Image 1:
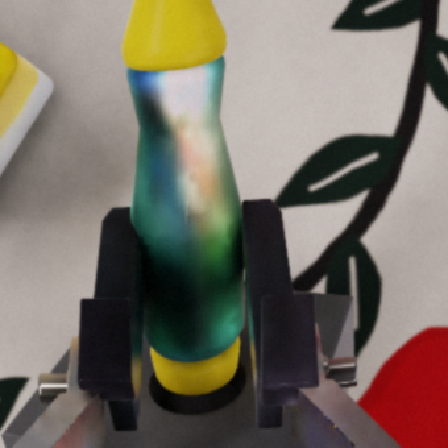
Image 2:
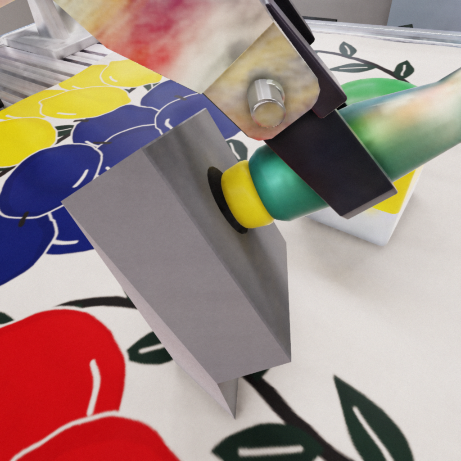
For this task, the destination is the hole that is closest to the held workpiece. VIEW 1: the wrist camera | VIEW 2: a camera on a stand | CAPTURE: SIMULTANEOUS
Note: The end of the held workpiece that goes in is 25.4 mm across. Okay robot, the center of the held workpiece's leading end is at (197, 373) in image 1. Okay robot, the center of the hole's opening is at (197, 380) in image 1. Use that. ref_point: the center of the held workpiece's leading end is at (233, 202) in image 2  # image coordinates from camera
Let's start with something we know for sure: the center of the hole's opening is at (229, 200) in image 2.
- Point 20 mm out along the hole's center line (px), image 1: (189, 322)
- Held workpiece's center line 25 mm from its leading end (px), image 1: (187, 297)
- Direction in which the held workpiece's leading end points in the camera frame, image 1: [0.11, 0.86, 0.49]
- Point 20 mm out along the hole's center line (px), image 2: (276, 175)
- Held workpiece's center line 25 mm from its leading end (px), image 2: (295, 173)
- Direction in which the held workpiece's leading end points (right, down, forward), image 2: [-0.87, 0.37, 0.32]
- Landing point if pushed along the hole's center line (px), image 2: (231, 203)
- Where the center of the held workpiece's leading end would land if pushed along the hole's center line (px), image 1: (197, 376)

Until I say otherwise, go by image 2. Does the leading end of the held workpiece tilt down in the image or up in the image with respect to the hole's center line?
Up

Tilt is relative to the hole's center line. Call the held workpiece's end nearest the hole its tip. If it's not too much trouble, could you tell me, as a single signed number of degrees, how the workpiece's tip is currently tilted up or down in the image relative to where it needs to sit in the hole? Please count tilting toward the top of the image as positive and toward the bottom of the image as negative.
+3°

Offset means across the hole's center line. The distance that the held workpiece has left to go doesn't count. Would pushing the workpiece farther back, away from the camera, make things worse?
Yes

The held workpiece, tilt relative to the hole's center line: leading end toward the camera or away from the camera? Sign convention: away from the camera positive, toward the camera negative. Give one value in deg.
-1
